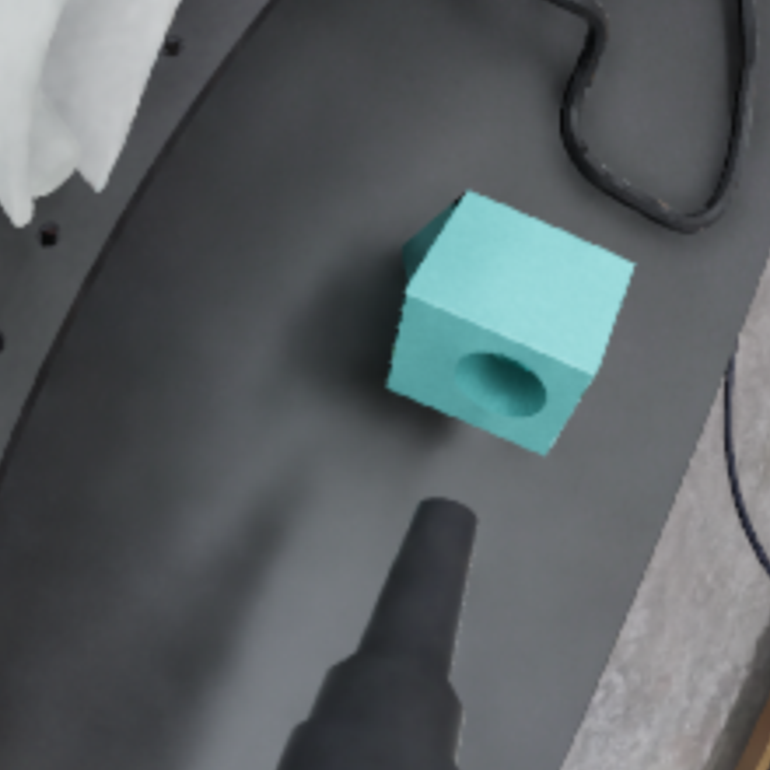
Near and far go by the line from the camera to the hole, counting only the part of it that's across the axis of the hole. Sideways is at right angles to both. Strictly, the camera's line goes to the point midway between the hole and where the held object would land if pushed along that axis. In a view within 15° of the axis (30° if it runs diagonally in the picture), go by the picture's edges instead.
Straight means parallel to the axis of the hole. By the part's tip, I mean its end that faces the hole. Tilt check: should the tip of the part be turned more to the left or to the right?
right
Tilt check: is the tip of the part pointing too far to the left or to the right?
left
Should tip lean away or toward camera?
toward
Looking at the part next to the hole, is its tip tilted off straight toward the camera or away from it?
Its tip is tilted off away from the camera.
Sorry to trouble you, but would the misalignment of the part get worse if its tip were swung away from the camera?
Yes
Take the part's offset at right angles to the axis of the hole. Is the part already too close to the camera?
Yes
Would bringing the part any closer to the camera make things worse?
Yes
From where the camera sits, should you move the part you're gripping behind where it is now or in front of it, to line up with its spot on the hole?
Behind
